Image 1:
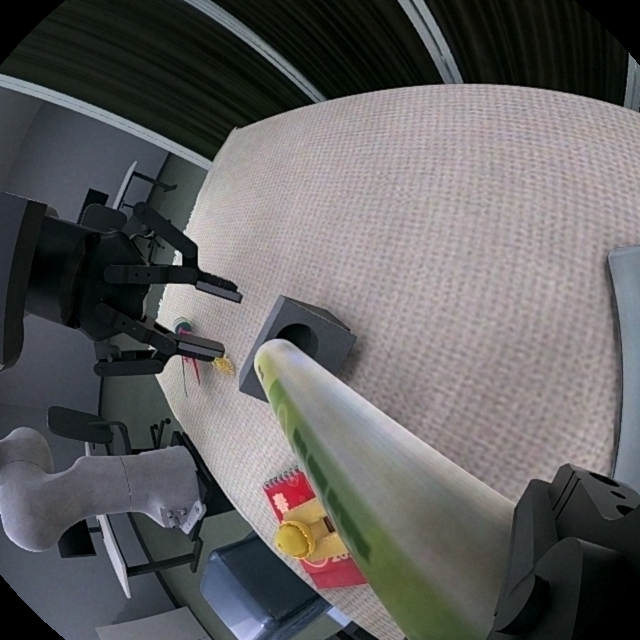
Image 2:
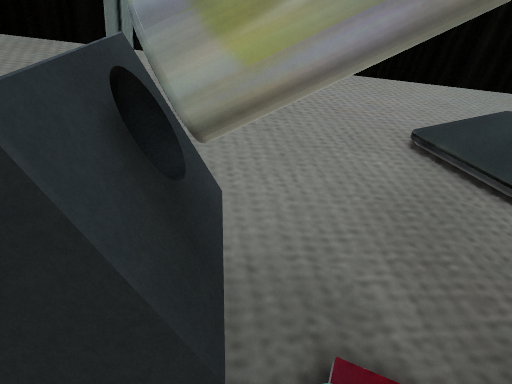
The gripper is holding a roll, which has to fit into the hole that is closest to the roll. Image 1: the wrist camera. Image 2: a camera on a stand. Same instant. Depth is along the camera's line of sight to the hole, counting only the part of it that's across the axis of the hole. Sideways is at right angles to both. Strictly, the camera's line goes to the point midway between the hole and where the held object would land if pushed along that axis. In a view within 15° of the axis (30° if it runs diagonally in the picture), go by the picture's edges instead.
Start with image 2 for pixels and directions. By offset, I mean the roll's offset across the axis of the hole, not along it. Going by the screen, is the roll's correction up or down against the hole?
The correction is down on the screen.
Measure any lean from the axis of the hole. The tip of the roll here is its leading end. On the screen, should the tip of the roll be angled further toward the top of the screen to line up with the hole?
No
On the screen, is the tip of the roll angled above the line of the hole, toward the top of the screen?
Yes
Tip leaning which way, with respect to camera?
Toward the camera.
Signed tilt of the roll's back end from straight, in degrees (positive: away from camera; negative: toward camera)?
+5.9°
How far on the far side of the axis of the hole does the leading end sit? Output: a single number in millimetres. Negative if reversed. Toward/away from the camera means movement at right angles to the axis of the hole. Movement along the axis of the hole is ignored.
-17.9
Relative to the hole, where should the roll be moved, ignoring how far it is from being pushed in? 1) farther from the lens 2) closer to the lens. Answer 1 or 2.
1
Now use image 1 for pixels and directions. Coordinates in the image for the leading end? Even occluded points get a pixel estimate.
(277, 361)
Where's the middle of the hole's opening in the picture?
(296, 345)
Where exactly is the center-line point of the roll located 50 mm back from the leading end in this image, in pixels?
(292, 381)
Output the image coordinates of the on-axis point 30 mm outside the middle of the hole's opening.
(303, 355)
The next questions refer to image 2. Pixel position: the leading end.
(166, 76)
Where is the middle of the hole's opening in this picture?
(152, 124)
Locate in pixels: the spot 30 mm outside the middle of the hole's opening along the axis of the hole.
(237, 80)
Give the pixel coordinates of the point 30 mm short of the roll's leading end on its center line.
(275, 24)
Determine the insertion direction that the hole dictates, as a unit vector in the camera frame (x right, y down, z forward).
[-0.90, 0.42, 0.14]
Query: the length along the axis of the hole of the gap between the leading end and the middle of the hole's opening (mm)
15.3 mm
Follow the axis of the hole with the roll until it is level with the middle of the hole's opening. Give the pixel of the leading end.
(114, 104)
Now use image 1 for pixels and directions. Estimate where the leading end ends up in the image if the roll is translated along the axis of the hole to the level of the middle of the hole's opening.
(275, 356)
